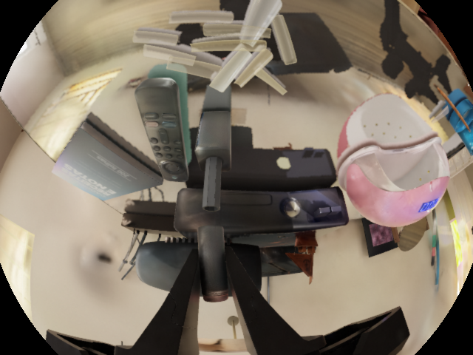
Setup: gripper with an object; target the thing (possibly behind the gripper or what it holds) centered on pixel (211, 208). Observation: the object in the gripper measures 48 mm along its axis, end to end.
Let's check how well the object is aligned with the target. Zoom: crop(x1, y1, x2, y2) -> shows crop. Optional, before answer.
crop(140, 180, 250, 290)
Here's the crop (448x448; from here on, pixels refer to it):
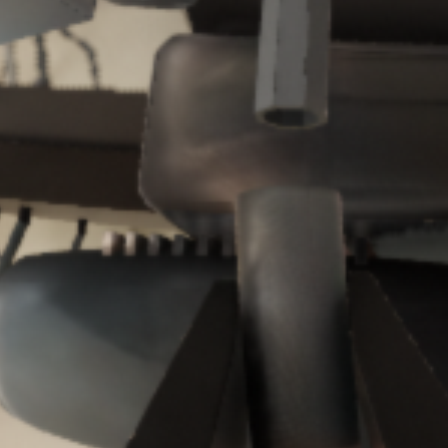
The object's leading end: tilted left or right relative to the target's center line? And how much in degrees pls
left, 5.0°
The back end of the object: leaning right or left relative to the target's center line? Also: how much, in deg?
right, 5.0°
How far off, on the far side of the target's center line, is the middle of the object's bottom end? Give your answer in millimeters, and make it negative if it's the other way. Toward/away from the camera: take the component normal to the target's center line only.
-1.9
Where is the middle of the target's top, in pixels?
(291, 118)
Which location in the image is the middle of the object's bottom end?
(287, 197)
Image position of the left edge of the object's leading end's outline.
(234, 199)
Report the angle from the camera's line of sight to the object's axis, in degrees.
77.5°
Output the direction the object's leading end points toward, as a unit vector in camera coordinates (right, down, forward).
[-0.10, -0.87, 0.48]
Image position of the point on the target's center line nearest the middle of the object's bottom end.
(287, 200)
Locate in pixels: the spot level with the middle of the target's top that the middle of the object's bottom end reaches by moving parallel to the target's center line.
(290, 114)
